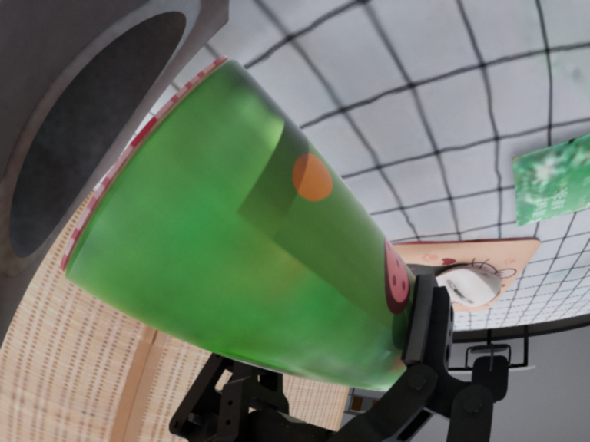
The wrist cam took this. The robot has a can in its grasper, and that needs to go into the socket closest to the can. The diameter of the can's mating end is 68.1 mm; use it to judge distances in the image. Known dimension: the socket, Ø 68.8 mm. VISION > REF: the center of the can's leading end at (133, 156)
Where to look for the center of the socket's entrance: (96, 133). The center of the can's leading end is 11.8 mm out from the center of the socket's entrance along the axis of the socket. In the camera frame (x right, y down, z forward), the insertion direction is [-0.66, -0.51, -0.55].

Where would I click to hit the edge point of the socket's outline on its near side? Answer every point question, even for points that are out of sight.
(54, 102)
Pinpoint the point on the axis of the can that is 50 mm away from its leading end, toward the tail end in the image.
(265, 258)
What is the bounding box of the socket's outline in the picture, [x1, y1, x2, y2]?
[10, 11, 186, 257]
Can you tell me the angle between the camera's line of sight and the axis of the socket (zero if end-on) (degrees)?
77°
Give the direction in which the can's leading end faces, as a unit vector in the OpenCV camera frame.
[-0.62, -0.56, -0.55]
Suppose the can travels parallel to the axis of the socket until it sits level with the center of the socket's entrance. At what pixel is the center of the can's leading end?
(99, 130)
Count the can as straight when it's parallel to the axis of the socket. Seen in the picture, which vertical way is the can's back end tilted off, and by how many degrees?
Down, 4°
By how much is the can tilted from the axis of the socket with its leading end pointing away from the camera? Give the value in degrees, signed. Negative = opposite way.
0
